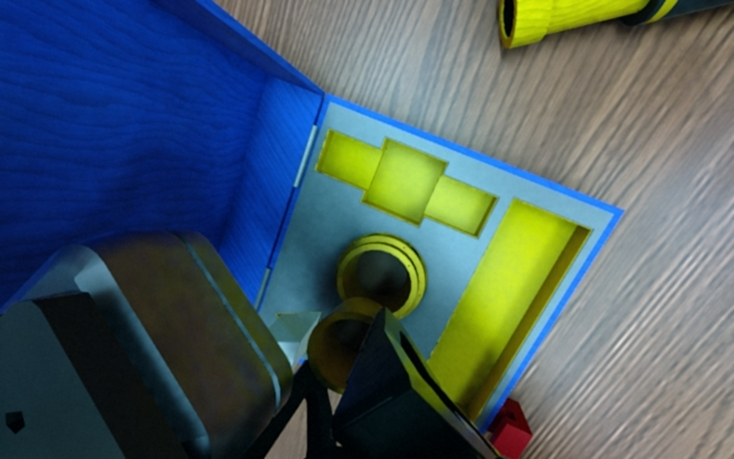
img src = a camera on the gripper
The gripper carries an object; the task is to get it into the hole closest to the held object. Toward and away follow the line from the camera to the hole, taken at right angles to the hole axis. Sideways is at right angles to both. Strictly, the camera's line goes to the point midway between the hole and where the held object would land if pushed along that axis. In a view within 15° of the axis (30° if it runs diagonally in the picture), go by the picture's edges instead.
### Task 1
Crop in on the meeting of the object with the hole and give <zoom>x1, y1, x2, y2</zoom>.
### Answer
<zoom>310, 210, 480, 380</zoom>
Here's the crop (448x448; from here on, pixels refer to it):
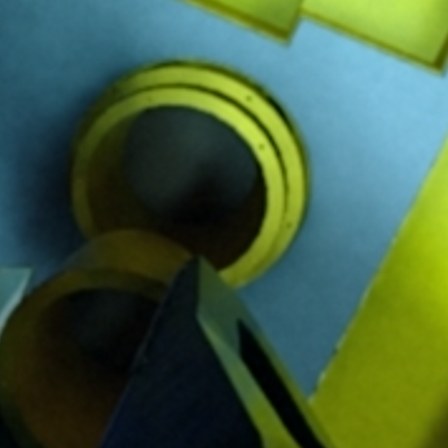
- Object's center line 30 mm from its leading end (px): [109, 383]

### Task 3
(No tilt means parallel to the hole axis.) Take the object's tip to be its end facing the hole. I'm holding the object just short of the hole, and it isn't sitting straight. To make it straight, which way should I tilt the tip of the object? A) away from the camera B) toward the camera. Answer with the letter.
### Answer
B

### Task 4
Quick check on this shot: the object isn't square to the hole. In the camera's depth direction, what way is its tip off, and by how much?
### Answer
Away from the camera, 3°
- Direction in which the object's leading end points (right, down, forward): [0.13, -0.14, 0.98]

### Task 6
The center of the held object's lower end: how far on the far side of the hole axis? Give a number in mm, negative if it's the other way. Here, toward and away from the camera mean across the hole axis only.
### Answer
+19.0
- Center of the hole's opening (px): [175, 193]
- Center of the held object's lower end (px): [135, 304]
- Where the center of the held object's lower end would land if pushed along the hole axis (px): [151, 263]
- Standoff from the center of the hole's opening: 19.5 mm
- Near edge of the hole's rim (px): [208, 110]
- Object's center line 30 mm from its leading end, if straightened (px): [101, 389]

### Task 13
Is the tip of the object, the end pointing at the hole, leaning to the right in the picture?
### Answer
No

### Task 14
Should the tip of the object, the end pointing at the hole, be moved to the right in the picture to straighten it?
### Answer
Yes
